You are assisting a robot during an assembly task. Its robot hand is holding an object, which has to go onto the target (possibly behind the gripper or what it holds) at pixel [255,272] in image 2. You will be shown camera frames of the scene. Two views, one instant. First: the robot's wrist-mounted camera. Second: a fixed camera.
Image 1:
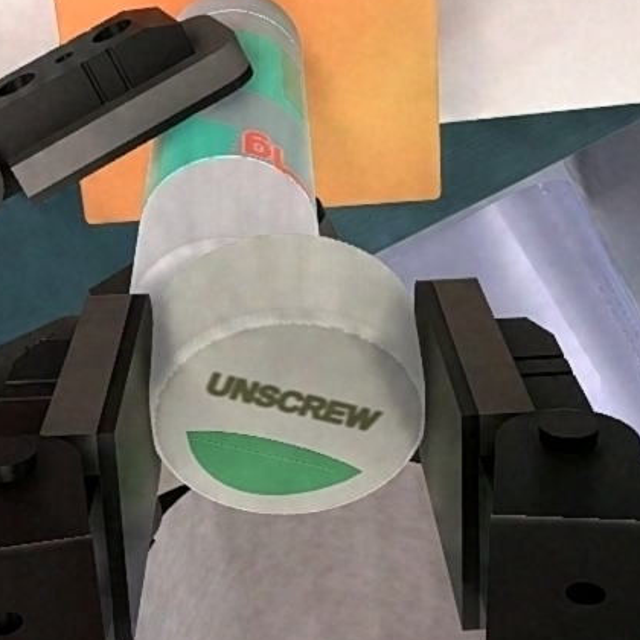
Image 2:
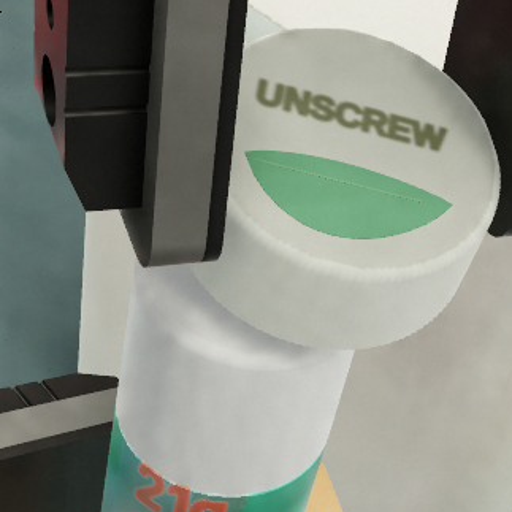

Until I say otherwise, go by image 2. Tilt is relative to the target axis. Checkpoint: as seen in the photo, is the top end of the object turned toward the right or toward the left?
right
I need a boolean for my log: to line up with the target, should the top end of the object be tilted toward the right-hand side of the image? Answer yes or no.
no
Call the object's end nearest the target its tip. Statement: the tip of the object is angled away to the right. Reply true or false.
false
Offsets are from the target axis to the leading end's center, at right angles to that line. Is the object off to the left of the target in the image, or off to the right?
It's off to the right.
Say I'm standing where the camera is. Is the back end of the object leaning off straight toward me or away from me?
Toward
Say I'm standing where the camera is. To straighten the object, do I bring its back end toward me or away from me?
Away
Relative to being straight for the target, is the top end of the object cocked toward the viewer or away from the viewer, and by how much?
Toward the viewer, 9.0°
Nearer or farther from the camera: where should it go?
nearer
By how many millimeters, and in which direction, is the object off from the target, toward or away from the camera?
5 mm away from the camera
